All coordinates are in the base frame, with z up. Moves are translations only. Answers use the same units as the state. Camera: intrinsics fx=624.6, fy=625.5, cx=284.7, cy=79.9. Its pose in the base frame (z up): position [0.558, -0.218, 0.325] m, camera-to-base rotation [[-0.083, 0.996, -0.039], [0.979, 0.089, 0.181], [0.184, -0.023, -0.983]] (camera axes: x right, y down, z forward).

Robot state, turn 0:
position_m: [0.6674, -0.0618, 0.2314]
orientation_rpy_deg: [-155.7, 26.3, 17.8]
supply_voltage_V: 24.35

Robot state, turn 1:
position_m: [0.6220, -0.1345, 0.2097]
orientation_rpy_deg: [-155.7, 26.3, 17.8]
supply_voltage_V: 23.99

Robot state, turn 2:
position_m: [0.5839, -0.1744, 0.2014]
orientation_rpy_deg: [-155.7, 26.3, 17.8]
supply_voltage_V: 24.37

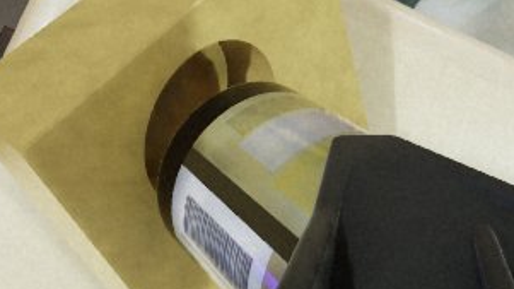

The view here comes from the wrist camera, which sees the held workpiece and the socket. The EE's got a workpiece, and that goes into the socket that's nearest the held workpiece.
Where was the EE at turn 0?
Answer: [0.6674, -0.0618, 0.2314]
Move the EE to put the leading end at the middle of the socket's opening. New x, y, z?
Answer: [0.5746, -0.1799, 0.1903]
